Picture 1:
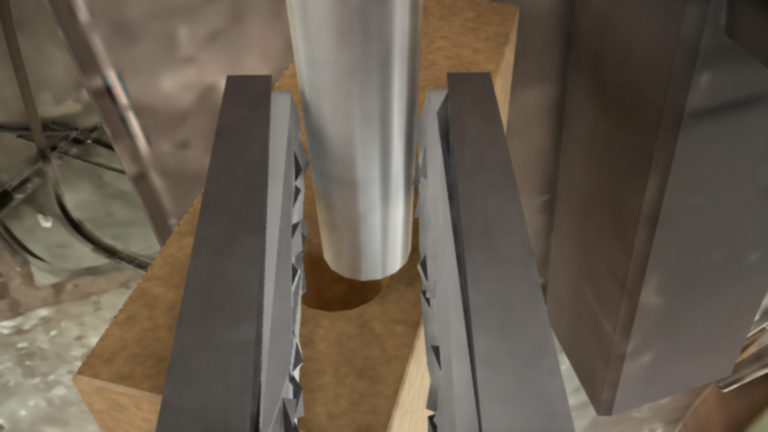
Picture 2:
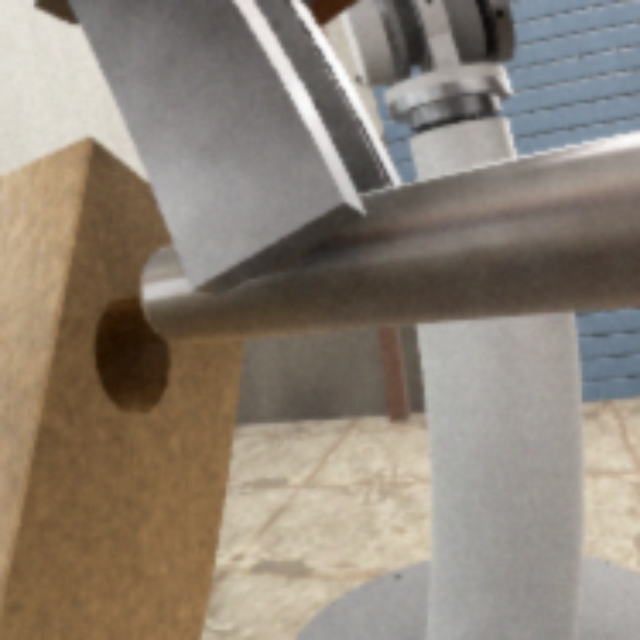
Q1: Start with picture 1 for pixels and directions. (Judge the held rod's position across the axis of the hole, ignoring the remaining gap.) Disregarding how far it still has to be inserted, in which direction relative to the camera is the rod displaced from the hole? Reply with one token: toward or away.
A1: toward

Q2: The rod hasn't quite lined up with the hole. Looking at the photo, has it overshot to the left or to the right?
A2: It has overshot to the right.
